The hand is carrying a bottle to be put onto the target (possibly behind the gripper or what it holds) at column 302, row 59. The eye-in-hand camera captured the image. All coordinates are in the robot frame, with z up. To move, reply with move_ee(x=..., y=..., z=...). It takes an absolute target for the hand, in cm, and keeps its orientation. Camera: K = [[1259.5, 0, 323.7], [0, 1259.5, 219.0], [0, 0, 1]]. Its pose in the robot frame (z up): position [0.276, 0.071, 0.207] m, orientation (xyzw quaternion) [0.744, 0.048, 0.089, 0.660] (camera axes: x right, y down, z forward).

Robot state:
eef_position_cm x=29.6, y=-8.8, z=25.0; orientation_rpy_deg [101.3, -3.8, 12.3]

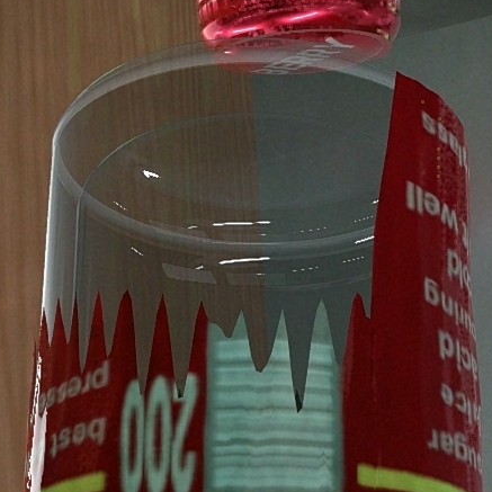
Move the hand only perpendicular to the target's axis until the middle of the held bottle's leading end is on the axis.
move_ee(x=30.3, y=-9.2, z=25.0)
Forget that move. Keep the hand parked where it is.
move_ee(x=29.6, y=-8.8, z=25.0)
